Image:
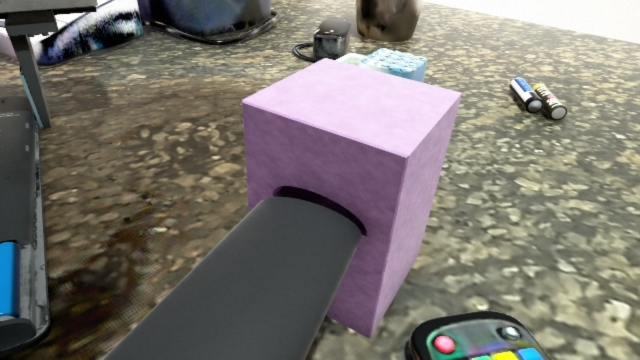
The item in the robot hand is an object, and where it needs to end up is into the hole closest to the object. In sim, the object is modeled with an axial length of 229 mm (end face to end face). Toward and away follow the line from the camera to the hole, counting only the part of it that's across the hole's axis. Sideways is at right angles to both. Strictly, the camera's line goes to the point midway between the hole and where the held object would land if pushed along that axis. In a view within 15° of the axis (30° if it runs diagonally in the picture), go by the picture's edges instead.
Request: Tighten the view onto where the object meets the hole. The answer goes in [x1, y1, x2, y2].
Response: [90, 30, 420, 360]
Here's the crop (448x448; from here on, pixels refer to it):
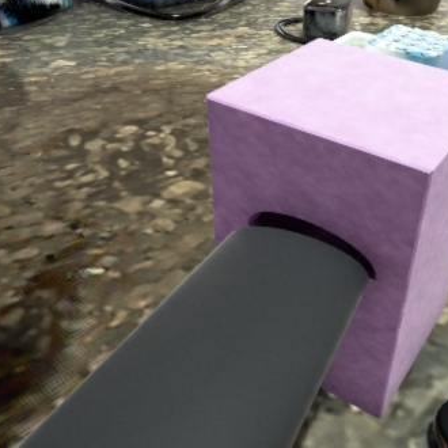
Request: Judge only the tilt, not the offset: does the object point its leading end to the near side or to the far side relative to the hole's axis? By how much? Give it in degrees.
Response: 12.4 deg to the far side
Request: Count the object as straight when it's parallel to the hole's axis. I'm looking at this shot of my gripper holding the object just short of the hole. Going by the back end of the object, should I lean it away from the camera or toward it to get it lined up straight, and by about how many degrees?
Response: Away from the camera, 12.4°
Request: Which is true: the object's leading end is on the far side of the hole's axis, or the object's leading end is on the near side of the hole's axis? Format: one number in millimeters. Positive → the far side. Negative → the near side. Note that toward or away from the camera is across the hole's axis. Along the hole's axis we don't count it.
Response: -0.5
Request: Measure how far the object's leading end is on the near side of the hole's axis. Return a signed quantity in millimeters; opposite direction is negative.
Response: +0.5
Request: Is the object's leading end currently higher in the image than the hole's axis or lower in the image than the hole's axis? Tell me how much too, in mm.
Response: 0.3 mm higher
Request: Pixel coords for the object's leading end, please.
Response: (297, 247)
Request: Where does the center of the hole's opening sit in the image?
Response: (309, 237)
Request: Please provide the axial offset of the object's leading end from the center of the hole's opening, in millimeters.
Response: 5.6
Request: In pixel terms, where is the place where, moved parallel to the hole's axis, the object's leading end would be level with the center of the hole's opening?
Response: (309, 235)
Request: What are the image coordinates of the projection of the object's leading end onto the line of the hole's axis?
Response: (297, 248)
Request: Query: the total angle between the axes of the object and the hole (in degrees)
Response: 13.3
